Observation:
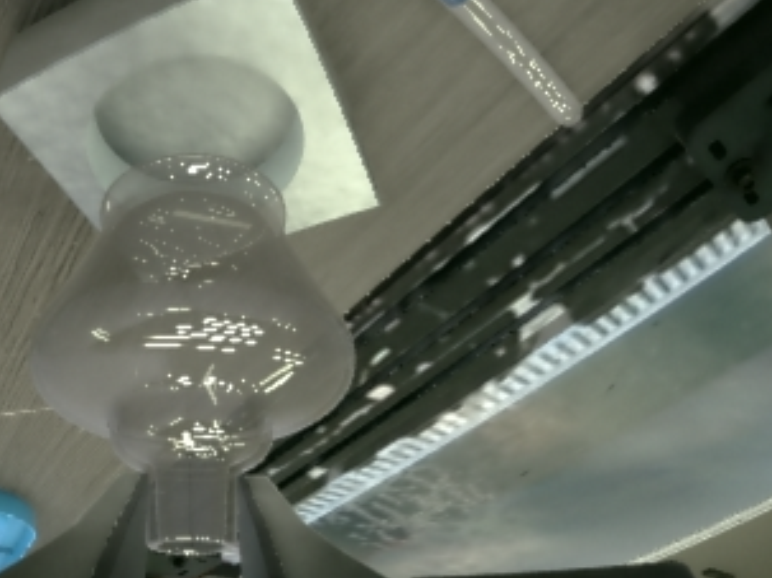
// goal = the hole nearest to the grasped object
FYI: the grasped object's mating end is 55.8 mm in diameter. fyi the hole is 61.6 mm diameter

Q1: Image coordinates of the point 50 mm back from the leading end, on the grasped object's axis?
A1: [191, 378]
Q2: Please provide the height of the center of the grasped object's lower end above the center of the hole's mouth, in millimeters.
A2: 19 mm
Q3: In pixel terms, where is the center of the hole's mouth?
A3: [195, 147]
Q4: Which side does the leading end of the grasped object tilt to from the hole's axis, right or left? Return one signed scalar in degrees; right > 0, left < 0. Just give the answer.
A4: +1
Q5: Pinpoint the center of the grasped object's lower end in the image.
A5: [193, 212]
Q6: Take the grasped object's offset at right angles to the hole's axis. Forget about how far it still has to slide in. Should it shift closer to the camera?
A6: Yes
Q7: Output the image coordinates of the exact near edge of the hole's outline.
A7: [195, 53]
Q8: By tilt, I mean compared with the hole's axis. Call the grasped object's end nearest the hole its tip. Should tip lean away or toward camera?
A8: away
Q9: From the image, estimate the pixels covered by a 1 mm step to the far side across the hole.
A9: 2.8
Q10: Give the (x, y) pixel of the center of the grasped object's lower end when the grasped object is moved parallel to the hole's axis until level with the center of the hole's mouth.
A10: [193, 169]
